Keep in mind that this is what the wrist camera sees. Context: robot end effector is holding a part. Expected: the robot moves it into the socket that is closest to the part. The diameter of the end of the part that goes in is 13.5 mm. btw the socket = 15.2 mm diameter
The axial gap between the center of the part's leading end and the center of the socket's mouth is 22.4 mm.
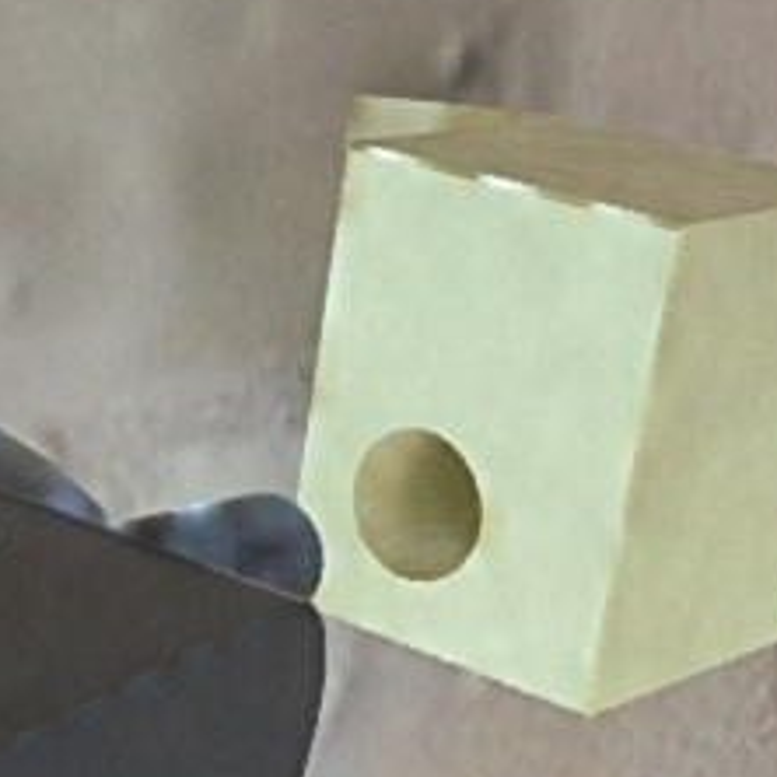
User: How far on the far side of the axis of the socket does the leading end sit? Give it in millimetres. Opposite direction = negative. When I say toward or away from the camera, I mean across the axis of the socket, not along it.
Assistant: 0.3
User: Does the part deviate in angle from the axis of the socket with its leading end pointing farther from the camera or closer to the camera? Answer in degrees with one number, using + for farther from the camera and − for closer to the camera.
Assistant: 9.3
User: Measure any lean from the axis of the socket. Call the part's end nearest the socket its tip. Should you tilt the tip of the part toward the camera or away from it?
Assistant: toward
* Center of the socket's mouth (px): (416, 505)
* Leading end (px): (271, 554)
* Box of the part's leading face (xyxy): [215, 490, 328, 618]
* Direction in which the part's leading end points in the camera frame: [0.59, -0.22, 0.78]
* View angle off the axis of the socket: 37.0°
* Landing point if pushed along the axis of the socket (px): (415, 513)
